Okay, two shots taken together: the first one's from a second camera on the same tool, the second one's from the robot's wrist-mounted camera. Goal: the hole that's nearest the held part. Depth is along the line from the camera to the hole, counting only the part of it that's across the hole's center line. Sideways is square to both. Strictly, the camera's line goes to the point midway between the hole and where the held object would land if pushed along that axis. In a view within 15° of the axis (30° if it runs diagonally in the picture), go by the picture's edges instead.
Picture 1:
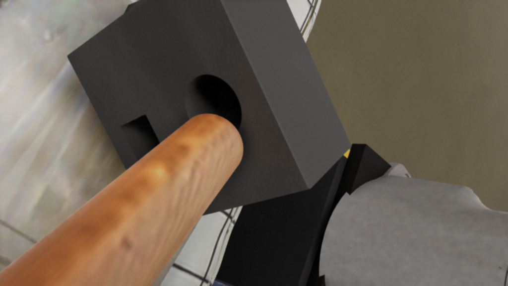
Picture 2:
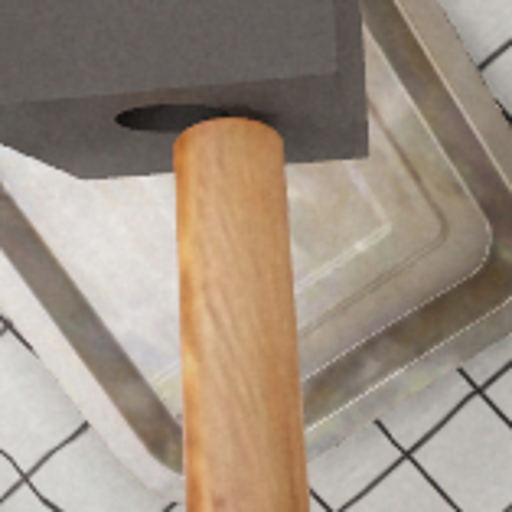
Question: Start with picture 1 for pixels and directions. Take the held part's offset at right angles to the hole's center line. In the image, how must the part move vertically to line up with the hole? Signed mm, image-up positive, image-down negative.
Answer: +12.1 mm

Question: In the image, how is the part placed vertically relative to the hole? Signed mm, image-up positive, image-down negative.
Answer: -12.1 mm

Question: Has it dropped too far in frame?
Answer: Yes

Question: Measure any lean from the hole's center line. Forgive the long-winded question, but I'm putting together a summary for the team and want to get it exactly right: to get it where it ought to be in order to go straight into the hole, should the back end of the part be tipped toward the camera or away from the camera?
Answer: Away
